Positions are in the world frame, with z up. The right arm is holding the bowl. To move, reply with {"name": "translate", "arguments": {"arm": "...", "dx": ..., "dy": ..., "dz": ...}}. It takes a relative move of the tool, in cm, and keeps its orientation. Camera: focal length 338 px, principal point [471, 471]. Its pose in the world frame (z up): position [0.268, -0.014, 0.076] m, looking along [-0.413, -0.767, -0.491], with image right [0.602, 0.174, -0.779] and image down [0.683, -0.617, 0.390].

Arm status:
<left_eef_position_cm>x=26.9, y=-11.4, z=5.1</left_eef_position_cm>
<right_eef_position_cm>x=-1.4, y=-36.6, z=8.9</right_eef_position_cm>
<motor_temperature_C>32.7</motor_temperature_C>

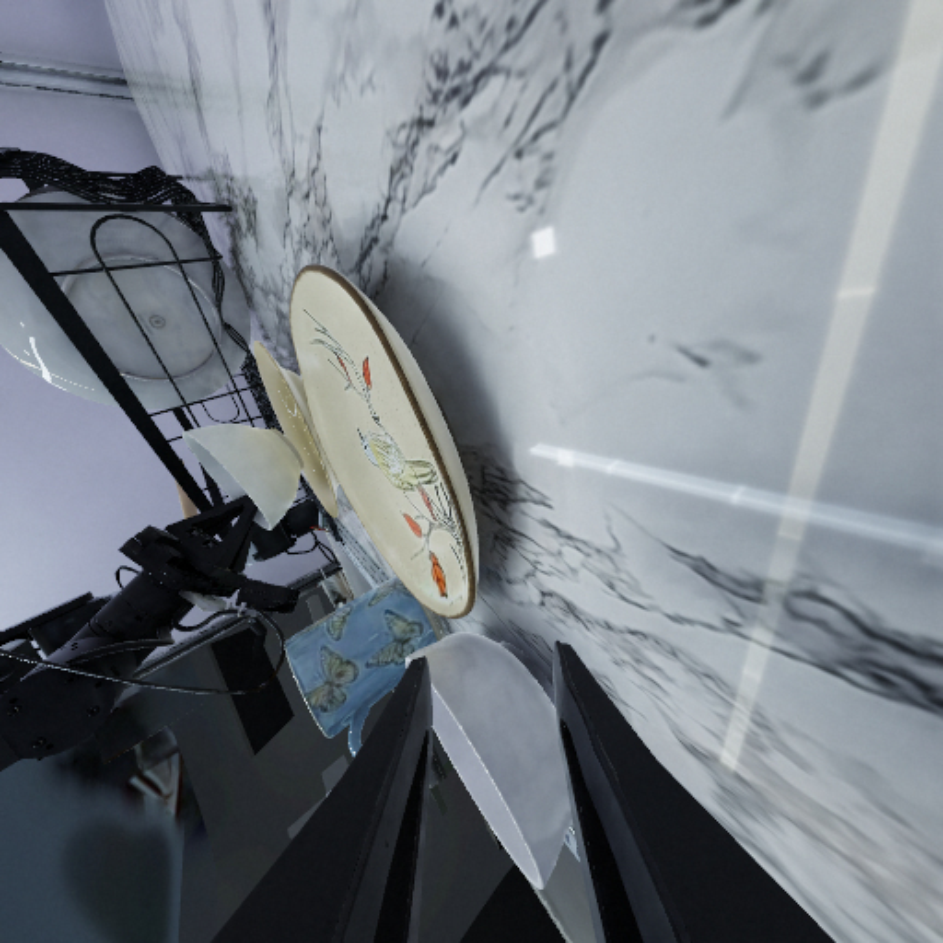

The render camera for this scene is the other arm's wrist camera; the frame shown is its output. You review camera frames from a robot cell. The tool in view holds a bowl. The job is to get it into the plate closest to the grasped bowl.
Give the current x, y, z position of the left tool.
x=26.9, y=-11.4, z=5.1
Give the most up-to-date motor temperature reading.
32.7 C
